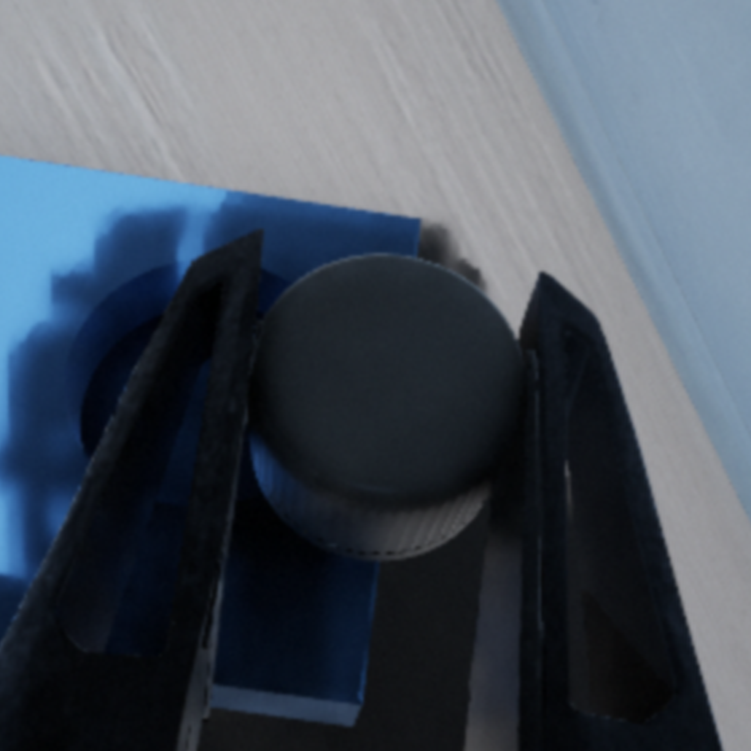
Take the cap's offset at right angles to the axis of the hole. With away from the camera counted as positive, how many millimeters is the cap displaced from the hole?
-9.1 mm
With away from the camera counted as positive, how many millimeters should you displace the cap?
9.1 mm
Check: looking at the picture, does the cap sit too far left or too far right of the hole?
Too far right
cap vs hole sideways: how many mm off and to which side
20.9 mm, right
